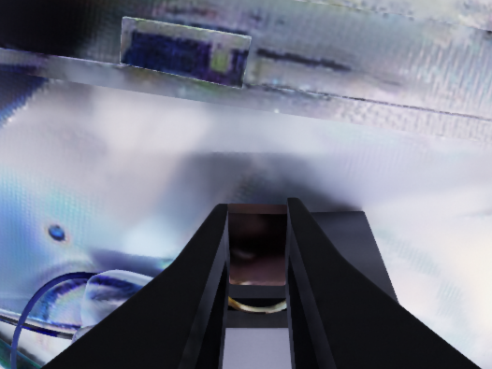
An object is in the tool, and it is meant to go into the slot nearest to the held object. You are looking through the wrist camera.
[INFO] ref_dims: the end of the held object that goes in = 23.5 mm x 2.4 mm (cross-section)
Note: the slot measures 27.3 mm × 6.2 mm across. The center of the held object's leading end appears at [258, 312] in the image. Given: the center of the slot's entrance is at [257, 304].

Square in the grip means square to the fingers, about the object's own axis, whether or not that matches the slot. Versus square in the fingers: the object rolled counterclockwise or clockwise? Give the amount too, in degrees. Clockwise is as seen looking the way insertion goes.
Clockwise, 2°
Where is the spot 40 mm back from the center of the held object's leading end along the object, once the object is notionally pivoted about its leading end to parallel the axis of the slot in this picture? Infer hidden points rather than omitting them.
[257, 208]
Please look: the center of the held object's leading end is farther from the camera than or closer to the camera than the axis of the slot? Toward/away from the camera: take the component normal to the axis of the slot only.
Closer
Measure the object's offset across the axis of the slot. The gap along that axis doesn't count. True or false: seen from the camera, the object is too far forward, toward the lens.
True
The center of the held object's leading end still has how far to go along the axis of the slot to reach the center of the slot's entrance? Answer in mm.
0.3 mm
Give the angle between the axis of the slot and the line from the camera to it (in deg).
46°
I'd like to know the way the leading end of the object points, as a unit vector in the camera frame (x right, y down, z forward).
[-0.02, 0.88, 0.48]
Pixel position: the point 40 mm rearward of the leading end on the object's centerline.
[257, 227]
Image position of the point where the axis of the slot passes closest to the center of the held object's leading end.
[257, 303]
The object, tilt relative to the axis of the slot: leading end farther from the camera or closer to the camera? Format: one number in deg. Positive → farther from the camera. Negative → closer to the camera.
+12
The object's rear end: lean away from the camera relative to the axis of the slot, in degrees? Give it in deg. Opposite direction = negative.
-12
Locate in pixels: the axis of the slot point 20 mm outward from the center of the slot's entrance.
[257, 257]
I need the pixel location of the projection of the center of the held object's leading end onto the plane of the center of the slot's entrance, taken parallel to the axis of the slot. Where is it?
[258, 313]
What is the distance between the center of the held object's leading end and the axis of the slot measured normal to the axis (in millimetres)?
4.4 mm
